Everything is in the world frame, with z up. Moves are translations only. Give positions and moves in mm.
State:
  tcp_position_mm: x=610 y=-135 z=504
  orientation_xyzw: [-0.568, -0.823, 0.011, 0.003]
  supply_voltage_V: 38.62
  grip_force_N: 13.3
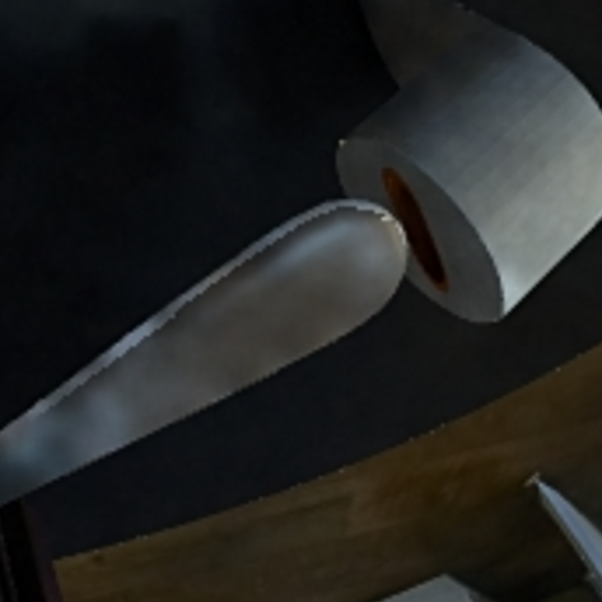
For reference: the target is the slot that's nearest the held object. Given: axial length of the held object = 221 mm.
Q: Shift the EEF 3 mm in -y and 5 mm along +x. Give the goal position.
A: x=615 y=-138 z=504
